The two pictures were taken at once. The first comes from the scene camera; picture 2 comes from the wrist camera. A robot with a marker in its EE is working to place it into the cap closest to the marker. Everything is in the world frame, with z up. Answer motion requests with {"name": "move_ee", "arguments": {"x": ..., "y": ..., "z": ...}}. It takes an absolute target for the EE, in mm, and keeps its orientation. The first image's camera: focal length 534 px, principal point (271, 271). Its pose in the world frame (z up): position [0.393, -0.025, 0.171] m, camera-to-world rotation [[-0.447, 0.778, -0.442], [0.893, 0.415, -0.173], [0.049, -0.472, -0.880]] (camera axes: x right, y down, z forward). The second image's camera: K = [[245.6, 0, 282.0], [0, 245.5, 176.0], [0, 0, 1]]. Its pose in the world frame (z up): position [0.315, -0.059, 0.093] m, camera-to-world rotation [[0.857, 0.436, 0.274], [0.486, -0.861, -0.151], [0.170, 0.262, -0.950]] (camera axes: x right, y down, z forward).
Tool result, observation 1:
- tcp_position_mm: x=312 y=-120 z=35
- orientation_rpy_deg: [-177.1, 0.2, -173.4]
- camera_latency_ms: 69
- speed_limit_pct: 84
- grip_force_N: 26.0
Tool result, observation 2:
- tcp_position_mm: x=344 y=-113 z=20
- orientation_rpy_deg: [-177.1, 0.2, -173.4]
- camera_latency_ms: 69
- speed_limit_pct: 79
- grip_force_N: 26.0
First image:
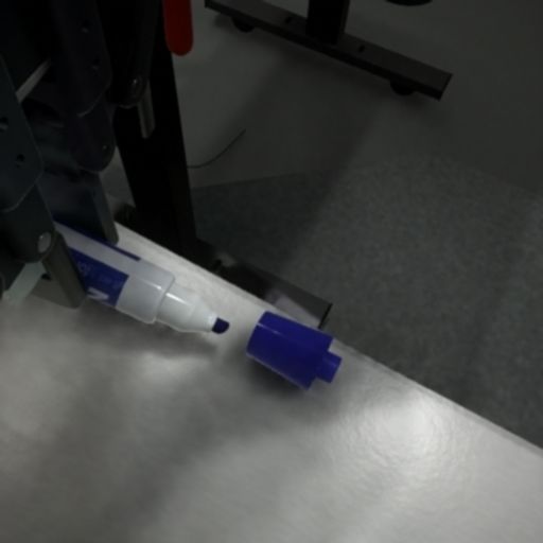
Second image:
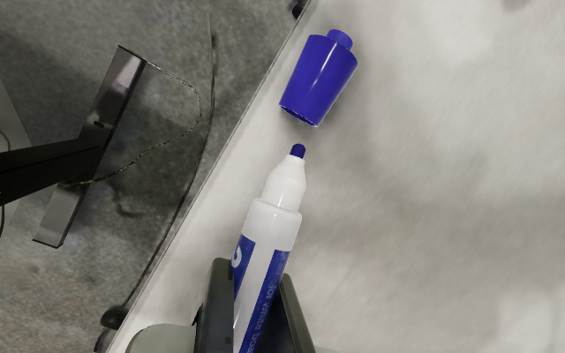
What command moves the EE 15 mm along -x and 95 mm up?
{"name": "move_ee", "arguments": {"x": 329, "y": -113, "z": 115}}
